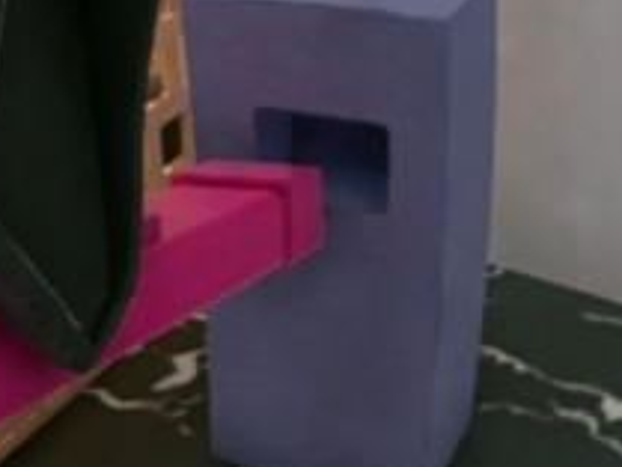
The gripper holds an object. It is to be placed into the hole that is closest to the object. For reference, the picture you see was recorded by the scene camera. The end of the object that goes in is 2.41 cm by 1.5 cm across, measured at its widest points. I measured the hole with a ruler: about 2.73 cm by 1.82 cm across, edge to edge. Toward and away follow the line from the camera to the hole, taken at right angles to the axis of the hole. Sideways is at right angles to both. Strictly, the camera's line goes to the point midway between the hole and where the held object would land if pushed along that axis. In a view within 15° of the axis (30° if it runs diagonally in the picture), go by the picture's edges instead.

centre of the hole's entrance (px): [321, 160]
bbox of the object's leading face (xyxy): [207, 158, 324, 247]
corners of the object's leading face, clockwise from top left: [207, 158], [322, 165], [324, 247], [211, 235]
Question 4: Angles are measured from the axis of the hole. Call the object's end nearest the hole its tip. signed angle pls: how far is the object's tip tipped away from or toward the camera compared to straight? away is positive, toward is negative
+9°
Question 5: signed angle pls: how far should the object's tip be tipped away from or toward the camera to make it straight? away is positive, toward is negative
-9°
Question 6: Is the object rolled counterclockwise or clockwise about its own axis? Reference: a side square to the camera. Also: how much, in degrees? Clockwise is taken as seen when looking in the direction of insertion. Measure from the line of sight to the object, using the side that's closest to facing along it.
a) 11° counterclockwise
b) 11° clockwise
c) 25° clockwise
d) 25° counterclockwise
c
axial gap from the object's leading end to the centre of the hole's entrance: 8.6 mm
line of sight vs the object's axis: 28°
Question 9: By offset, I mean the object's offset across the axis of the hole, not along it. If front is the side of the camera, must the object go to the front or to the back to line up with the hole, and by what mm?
To the front, 10.0 mm.
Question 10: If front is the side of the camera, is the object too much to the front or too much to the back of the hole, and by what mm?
Too much to the back, 10.0 mm.
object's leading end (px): [265, 201]
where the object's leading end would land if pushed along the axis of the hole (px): [283, 183]
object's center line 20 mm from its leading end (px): [215, 224]
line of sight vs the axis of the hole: 32°
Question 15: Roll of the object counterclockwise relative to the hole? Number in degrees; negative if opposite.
6
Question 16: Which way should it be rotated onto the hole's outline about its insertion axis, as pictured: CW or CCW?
CW
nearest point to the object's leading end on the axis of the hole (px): [304, 178]
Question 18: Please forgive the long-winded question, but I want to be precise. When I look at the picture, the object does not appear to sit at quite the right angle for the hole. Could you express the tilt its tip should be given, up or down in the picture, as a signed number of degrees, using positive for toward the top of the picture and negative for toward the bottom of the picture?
+10°
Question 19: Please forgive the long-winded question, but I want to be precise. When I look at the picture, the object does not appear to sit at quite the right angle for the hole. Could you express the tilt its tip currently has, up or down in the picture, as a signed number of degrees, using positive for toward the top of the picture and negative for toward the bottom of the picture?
-10°
